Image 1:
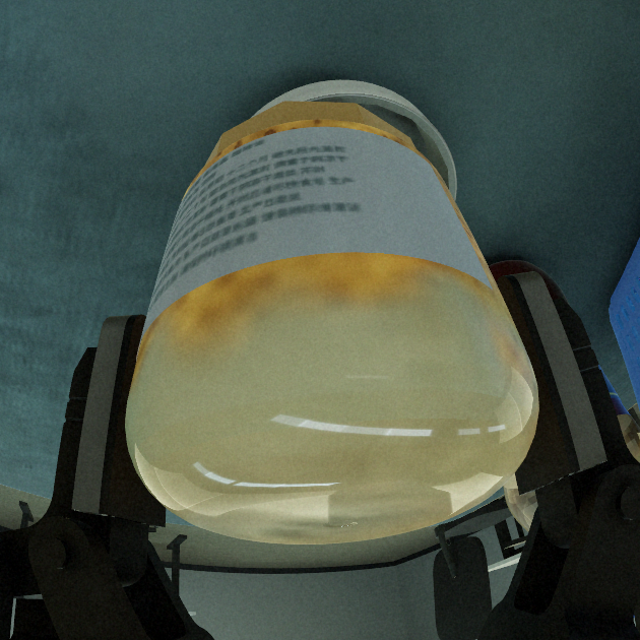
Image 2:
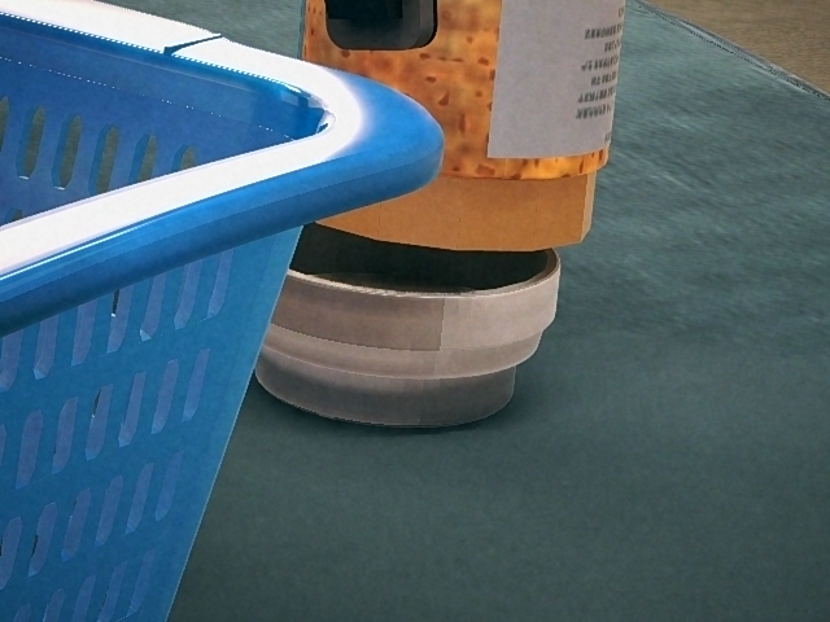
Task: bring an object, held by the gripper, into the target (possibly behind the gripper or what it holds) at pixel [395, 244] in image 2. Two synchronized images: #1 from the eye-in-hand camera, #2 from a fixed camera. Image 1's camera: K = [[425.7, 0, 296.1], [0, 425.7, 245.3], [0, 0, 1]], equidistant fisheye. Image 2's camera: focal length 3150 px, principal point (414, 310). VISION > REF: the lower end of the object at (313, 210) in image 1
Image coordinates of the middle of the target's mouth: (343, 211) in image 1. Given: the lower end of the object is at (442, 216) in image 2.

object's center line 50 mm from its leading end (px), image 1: (328, 376)
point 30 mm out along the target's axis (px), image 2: (408, 107)
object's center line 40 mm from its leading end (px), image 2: (460, 30)
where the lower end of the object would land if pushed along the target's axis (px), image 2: (440, 242)
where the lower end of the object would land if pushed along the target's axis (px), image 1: (310, 199)
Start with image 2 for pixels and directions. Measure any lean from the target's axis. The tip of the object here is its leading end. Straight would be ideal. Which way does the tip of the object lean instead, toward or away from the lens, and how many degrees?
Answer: Toward the lens, 4°
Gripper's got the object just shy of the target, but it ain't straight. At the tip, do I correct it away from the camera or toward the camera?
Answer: Away
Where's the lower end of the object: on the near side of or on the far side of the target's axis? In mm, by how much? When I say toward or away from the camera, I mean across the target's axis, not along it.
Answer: far side, 4.7 mm
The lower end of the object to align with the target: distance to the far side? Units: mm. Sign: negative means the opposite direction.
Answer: -4.7
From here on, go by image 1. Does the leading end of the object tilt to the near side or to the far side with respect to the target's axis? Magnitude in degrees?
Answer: near side, 2°
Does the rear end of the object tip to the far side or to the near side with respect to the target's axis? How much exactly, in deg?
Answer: far side, 2°
